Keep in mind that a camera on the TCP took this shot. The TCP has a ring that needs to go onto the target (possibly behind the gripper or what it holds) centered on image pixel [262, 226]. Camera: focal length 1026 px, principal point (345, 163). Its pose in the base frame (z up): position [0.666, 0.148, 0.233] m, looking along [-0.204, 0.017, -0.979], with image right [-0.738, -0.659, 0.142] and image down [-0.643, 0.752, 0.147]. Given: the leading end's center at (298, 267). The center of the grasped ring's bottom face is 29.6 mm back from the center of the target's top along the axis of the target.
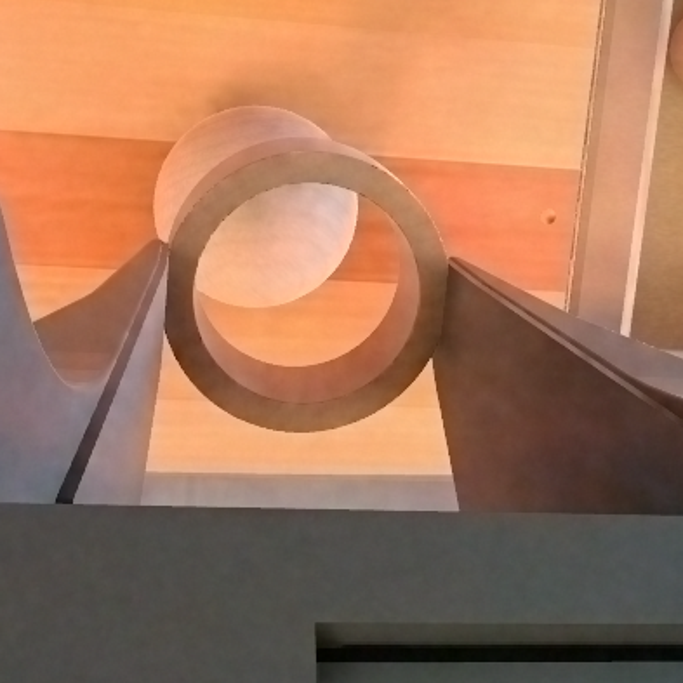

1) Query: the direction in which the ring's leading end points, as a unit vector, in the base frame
[-0.01, -0.01, -1.00]
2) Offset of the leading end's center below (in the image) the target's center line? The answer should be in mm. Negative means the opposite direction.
0
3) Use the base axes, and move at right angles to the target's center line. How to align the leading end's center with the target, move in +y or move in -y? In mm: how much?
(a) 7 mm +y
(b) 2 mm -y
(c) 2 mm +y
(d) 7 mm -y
c
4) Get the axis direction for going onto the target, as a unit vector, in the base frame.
[0.00, 0.00, -1.00]
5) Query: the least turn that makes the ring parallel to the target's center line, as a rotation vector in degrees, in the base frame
[0, 0, 0]
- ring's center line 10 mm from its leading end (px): (304, 284)
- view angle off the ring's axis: 15°
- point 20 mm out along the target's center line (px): (270, 251)
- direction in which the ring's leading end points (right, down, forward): [-0.13, -0.15, 0.98]
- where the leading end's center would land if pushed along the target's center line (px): (282, 228)
